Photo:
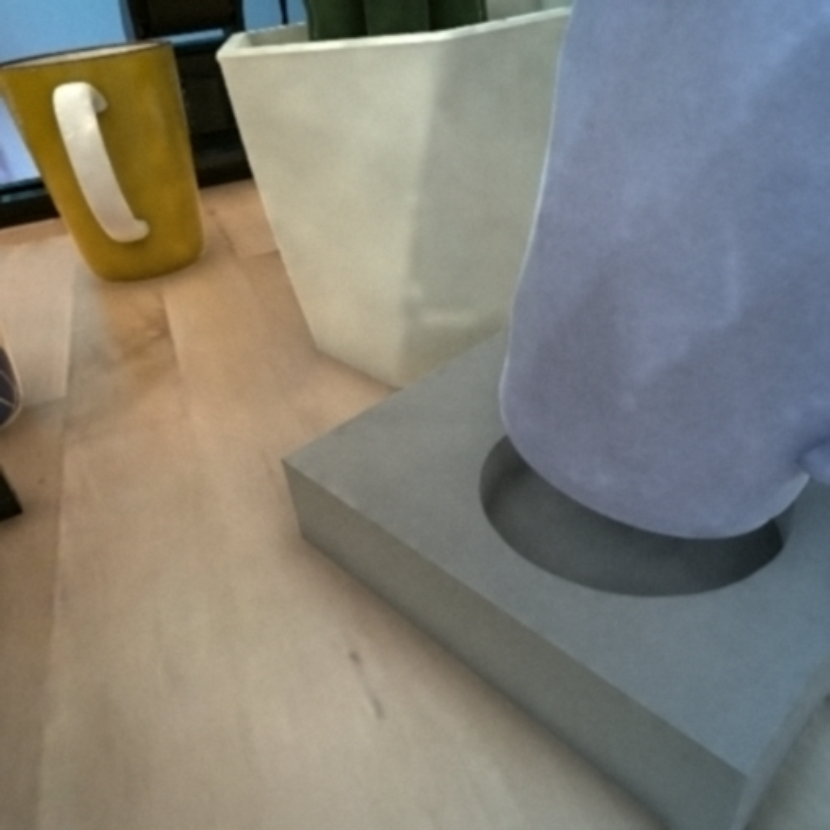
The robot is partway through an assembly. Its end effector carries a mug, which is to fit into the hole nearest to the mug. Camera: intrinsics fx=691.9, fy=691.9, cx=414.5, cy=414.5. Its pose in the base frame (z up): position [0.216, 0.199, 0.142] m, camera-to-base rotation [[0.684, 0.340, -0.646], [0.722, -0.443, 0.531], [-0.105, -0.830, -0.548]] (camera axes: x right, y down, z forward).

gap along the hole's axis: 9.6 mm

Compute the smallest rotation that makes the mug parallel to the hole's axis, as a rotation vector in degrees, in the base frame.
[10, -12, 0]

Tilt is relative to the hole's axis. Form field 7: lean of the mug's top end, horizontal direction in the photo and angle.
Right, 16°

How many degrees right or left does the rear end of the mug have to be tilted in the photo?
16° left.
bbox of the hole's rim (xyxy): [479, 401, 794, 595]
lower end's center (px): (637, 435)
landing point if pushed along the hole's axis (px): (634, 466)

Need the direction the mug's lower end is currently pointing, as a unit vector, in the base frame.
[-0.21, -0.17, -0.96]

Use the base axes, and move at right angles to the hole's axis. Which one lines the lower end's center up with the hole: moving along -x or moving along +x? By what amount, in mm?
1.9 mm +x
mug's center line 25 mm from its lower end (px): (677, 346)
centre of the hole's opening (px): (628, 481)

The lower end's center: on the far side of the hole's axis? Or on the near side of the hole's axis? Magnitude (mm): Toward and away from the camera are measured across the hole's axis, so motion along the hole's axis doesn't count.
6.2 mm to the far side

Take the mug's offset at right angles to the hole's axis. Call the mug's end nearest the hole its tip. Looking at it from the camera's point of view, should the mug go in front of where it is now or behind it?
front
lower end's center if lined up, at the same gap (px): (630, 450)
